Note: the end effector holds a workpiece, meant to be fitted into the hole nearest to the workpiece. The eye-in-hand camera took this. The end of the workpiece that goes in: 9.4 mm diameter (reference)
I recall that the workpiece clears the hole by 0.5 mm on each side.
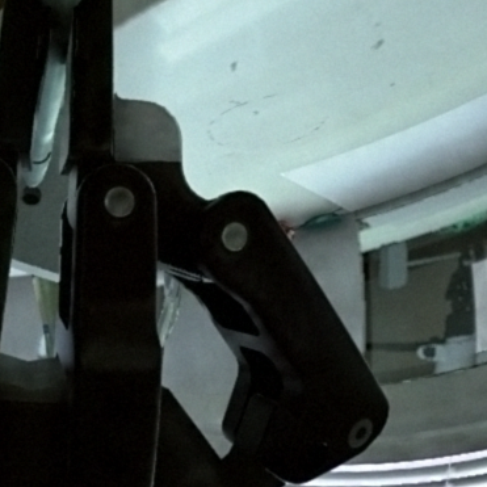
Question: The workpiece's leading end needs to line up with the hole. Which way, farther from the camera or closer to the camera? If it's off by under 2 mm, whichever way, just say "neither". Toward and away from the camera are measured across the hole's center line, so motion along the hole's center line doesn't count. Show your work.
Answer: Leading end at [32, 180], hole at [31, 195]
Gap along the axis ≈ 15.5 mm
Pushed straight in, it lands at [30, 189]
Its miss has a component of 5.4 px farther from the camera
Scale that way ≈ 1.9 px/mm
Offset = 5.4 / 1.9 = 2.8 mm
Answer: closer
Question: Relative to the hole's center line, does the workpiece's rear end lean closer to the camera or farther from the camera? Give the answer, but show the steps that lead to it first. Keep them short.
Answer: If it were straight, the workpiece would be seen about 17° from end-on
It's seen about 13° from end-on
Its rear end leans 17 - 13 = 4° closer to the camera, so its leading end points farther from the camera
Answer: closer
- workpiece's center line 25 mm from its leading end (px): [34, 167]
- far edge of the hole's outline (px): [32, 185]
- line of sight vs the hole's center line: 15 deg
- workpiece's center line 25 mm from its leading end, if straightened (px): [35, 163]
